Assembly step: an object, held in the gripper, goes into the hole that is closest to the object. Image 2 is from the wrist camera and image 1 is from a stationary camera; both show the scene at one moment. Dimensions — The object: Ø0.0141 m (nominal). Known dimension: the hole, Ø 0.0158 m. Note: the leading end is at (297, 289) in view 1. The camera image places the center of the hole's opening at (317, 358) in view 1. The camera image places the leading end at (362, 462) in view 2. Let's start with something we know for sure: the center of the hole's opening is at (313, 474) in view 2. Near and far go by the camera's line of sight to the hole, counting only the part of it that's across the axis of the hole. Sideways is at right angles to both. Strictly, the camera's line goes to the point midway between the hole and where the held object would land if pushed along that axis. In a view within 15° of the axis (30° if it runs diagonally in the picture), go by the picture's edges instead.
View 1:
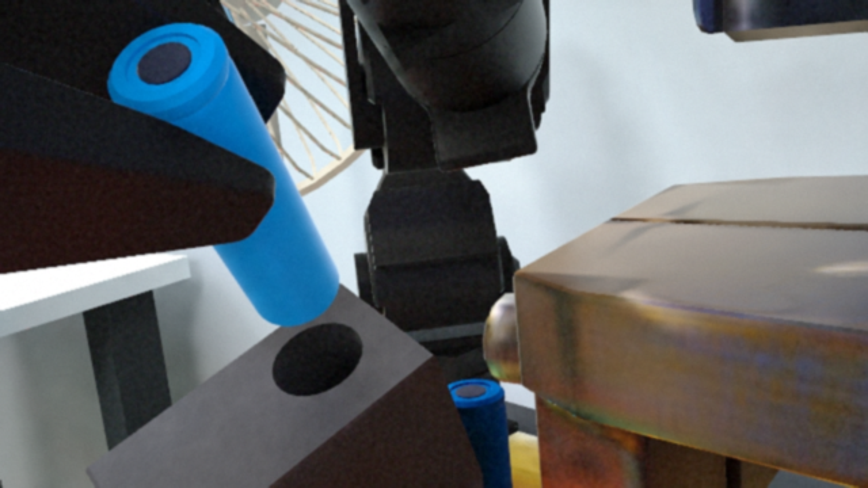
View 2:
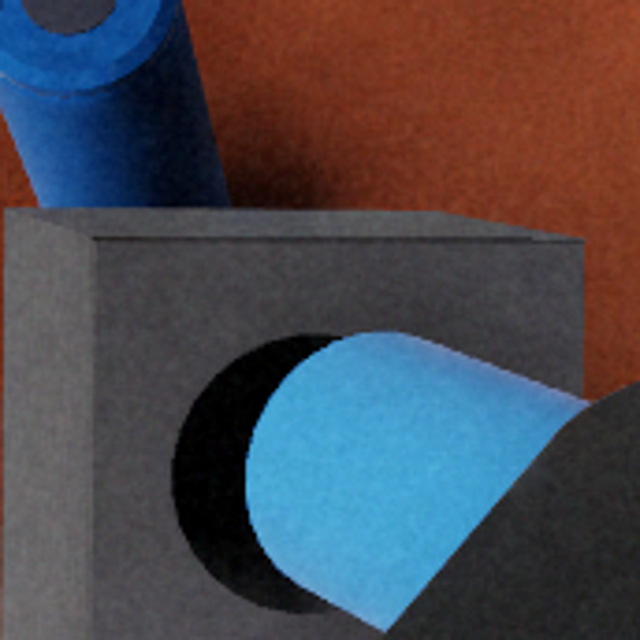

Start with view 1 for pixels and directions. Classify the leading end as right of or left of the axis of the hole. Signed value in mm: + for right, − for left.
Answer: 2.2

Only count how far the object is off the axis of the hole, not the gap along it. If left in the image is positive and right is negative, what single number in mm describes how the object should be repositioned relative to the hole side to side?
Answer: +2.2 mm

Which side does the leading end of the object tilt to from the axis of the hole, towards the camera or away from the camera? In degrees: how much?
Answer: Away, 15 degrees

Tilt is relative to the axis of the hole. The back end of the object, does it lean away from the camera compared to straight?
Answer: No

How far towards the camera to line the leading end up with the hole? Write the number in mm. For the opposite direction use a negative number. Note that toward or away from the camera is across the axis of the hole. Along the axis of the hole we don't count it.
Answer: 1.3

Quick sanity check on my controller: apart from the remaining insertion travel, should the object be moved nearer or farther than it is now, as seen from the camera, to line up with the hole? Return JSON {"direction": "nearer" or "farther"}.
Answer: {"direction": "nearer"}

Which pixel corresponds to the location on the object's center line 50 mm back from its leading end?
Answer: (162, 60)

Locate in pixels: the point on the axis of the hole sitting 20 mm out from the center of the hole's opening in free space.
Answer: (272, 272)

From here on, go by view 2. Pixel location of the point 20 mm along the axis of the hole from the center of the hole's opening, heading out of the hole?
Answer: (407, 526)

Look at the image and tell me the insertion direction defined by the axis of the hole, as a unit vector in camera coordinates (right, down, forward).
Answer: [-0.36, -0.08, 0.93]

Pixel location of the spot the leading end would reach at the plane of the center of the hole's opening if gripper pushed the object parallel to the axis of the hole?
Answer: (300, 431)

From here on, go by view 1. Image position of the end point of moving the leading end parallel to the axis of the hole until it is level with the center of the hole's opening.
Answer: (326, 347)

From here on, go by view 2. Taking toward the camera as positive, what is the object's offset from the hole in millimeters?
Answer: 1.8 mm

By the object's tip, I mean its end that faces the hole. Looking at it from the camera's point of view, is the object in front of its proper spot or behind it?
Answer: front

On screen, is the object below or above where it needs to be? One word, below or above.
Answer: above

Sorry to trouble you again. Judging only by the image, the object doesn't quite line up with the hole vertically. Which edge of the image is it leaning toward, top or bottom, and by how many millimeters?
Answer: Top, 1.8 mm

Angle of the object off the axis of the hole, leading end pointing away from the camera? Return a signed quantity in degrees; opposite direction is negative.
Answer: -15

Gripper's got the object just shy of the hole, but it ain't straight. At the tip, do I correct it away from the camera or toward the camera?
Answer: Away
